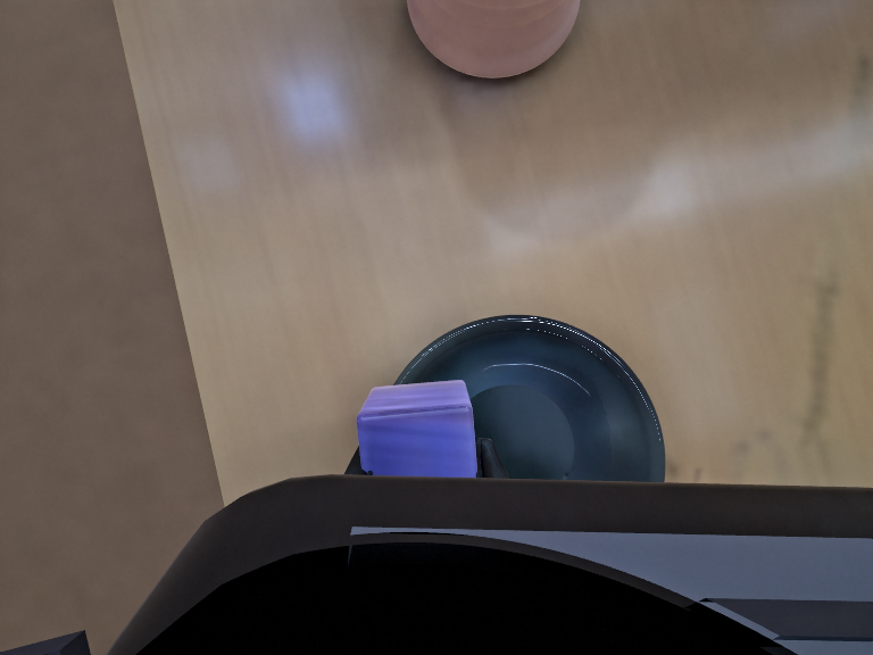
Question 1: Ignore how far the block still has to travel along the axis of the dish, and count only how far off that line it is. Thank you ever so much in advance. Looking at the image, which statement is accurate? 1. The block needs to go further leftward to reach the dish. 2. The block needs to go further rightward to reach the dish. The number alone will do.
2
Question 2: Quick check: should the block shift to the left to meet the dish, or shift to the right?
It should shift to the right.
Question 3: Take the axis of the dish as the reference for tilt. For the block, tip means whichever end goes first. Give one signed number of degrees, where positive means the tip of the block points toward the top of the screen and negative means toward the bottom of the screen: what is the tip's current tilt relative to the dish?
8
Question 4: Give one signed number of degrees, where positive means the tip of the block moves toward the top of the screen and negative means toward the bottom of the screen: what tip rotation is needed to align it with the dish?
-8
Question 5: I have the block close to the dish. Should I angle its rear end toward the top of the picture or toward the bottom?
Top
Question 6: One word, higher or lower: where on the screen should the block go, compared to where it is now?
lower
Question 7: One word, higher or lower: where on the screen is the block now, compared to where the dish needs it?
higher
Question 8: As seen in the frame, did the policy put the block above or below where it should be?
Above
